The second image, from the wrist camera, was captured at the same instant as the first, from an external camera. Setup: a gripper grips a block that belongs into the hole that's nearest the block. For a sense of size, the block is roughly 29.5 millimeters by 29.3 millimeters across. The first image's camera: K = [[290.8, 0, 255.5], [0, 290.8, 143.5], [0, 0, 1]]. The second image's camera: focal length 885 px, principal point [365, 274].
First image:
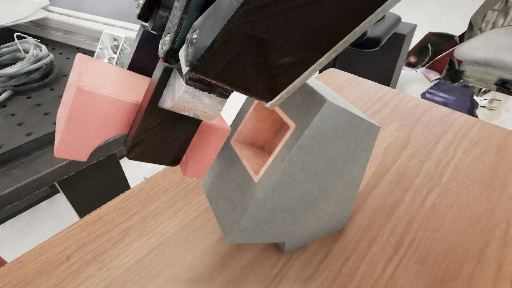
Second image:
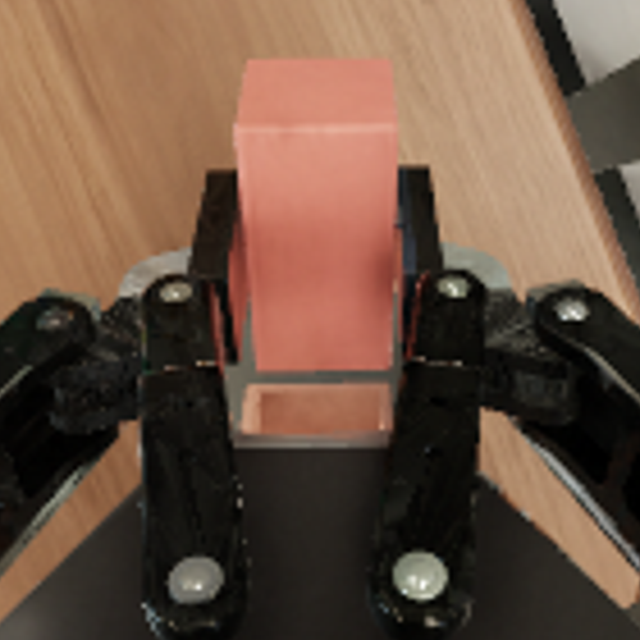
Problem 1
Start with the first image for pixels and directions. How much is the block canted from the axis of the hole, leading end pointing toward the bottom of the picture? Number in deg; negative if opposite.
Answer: -0.1
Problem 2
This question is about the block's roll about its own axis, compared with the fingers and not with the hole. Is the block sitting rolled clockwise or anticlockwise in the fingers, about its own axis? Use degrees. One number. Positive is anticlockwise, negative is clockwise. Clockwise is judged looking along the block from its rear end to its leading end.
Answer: -0.1
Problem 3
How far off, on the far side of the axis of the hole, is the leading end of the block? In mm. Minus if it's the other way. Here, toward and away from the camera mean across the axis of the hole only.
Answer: 6.9
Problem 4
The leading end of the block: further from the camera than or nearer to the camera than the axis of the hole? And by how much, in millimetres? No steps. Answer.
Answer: 6.9 mm further
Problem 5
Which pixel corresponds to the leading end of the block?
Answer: [207, 138]
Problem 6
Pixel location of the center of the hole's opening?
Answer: [258, 134]
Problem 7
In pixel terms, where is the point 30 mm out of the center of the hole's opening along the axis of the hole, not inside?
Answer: [211, 120]
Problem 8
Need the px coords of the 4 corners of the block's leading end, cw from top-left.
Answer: [211, 98], [233, 129], [203, 180], [186, 144]
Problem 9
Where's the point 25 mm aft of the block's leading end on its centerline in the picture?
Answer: [158, 125]
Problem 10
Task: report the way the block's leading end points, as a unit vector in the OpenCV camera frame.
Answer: [0.75, 0.20, 0.64]
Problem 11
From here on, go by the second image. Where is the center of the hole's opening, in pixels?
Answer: [315, 438]
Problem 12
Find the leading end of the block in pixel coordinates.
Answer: [324, 328]
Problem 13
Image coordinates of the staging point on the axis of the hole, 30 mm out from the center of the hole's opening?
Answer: [311, 345]
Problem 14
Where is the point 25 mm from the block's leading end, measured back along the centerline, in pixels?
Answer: [321, 239]
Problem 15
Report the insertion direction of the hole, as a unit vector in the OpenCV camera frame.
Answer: [0.00, 0.79, 0.62]
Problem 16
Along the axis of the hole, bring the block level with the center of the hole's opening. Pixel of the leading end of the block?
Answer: [326, 405]
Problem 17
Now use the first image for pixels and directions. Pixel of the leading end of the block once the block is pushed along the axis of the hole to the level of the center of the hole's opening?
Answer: [246, 148]
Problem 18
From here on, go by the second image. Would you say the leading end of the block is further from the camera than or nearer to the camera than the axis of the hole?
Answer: Further
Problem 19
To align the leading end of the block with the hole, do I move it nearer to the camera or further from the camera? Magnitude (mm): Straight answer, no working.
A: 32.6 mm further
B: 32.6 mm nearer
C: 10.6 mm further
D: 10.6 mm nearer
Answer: D
